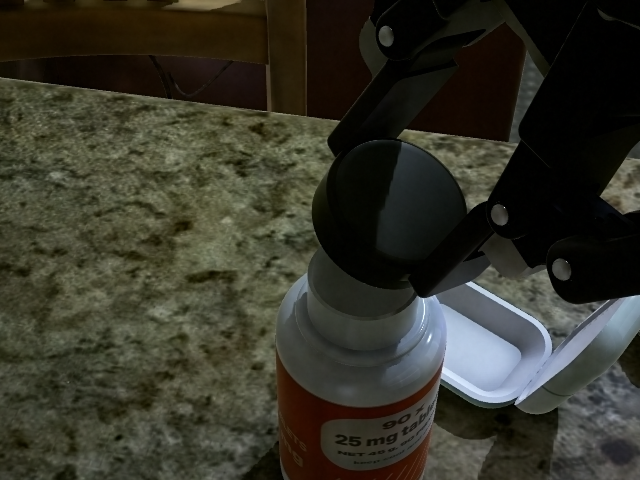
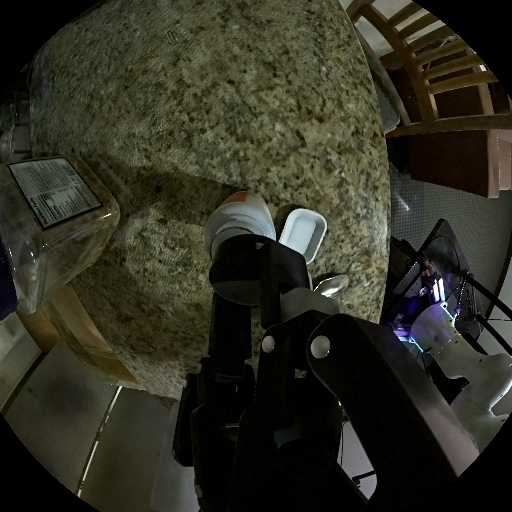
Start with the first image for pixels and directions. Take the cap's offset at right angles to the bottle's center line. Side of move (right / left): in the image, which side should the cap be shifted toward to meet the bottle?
Left

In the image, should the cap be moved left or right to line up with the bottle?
Left

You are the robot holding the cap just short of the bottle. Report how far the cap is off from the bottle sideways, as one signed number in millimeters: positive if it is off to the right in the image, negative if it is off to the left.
+3.3 mm

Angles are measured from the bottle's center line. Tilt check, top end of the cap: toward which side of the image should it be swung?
Left

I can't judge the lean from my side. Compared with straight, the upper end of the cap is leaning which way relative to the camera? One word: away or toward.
toward

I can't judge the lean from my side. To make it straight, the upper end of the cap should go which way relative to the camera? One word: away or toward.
away

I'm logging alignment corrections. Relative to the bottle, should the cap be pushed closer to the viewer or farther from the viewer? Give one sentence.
It should be pushed closer to the viewer.

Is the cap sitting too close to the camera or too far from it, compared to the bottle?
Too far
